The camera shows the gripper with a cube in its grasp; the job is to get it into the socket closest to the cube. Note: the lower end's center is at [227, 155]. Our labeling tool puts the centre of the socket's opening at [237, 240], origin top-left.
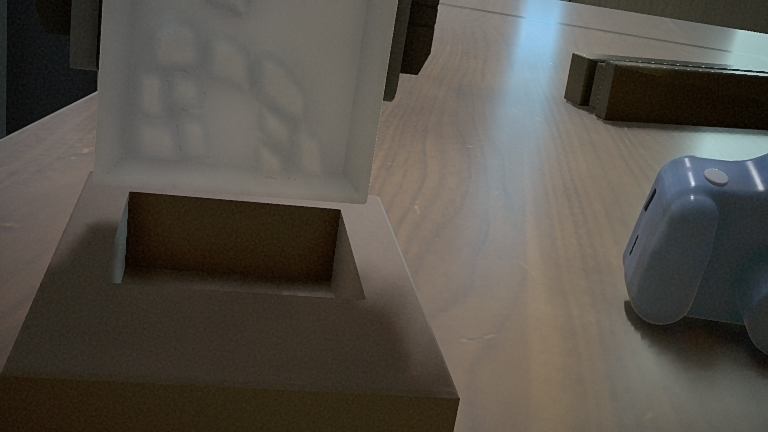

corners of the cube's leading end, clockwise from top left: [109, 112], [328, 133], [367, 205], [92, 184]
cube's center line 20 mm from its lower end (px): [236, 65]
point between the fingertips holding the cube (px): [237, 60]
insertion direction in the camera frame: [-0.14, 0.93, 0.34]
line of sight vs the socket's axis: 67°
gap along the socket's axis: 22.2 mm
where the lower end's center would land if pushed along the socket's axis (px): [219, 247]
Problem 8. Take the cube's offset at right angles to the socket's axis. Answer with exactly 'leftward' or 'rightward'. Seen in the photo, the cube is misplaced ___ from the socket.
leftward
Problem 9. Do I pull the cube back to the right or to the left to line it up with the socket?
right
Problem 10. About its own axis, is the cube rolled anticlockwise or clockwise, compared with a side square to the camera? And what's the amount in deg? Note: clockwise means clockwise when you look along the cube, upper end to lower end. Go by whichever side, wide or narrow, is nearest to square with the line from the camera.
5° anticlockwise
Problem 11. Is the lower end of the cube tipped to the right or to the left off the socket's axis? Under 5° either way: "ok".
ok
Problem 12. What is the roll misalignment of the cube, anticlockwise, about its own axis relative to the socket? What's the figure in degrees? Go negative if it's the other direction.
3
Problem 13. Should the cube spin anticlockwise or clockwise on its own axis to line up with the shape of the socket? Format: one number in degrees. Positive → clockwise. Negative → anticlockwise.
3
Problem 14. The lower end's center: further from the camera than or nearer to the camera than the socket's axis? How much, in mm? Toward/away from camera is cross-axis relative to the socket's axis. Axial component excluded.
5.1 mm nearer
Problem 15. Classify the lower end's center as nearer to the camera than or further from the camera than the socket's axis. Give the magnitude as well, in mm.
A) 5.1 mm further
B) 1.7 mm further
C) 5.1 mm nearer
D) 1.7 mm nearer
C
